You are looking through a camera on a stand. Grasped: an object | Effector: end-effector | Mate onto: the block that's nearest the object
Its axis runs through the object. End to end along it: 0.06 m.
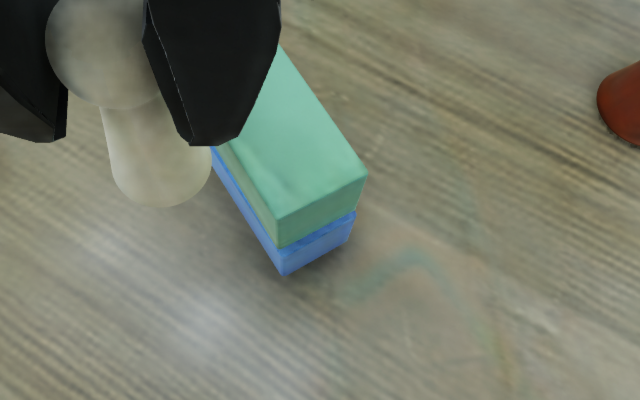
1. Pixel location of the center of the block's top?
(271, 116)
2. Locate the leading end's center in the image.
(162, 162)
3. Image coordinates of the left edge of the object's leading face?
(113, 173)
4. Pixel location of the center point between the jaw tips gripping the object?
(130, 86)
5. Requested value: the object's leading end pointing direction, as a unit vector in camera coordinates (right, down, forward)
[-0.12, 0.32, 0.94]
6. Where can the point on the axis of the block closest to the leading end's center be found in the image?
(271, 109)
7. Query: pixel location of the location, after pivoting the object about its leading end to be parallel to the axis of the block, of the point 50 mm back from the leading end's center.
(97, 34)
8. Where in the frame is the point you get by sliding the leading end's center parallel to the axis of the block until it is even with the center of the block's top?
(166, 168)
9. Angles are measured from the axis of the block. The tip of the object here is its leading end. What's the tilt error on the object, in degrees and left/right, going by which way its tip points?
3° left
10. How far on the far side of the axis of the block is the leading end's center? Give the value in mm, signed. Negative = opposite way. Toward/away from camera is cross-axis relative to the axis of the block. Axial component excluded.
-8.9
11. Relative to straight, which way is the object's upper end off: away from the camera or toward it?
Its upper end is off toward the camera.
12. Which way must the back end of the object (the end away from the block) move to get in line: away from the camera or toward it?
Away from the camera
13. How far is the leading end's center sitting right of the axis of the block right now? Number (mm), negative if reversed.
-31.5
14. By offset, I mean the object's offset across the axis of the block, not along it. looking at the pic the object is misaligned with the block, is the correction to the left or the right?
to the right
